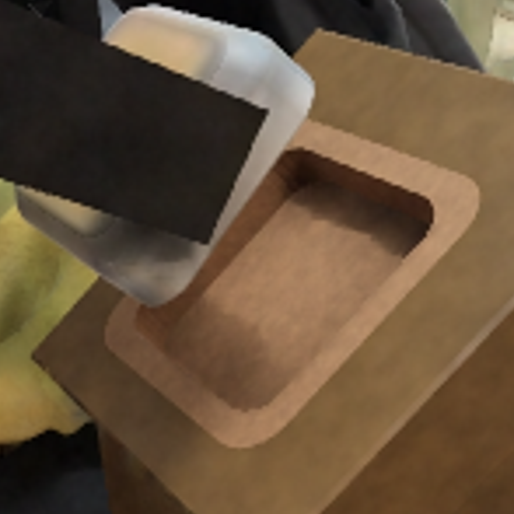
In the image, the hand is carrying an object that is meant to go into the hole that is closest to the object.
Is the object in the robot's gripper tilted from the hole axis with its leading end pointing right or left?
Right
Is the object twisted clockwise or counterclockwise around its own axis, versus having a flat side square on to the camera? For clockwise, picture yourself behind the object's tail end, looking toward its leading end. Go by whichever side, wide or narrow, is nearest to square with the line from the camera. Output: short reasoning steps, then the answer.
Across its leading end, its midline runs from (106, 278) to (256, 60)
Square to the camera, that would run from (101, 273) to (262, 63)
So it's rolled about 6° counterclockwise
Answer: Counterclockwise
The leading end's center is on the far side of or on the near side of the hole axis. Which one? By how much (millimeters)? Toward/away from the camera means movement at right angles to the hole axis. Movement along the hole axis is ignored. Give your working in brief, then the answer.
Leading end at (179, 171), hole at (270, 271)
Gap along the axis ≈ 21.8 mm
Pushed straight in, it lands at (264, 267)
Its miss has a component of 6.9 px to the far side
Scale that way ≈ 4.35 px/mm
Offset = 6.9 / 4.35 = 1.6 mm
Answer: 1.6 mm to the far side
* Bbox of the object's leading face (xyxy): [56, 40, 333, 322]
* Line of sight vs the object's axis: 57°
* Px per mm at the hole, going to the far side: 4.4
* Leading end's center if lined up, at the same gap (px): (185, 175)
